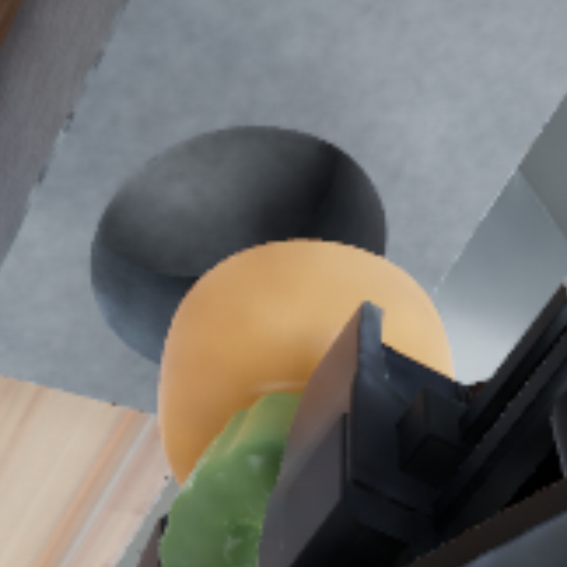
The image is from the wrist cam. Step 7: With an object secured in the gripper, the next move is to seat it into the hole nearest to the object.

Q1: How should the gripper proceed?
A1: Tilt the object's back end 11 degrees to the right and 10 degrees further from the camera, pivoting on its leading end. Move the object 3.5 mm to the left and 3.1 mm nearer to the camera. Then slide it straight in.
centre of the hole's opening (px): [241, 257]
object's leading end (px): [306, 357]
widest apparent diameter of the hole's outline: 302 px
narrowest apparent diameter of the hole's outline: 243 px
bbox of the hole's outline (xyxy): [90, 126, 387, 376]
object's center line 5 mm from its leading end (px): [306, 377]
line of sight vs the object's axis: 32 degrees
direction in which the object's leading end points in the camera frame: [0.01, -0.52, 0.85]
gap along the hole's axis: 22.2 mm
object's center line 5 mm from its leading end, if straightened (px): [315, 380]
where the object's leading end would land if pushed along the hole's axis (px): [270, 264]
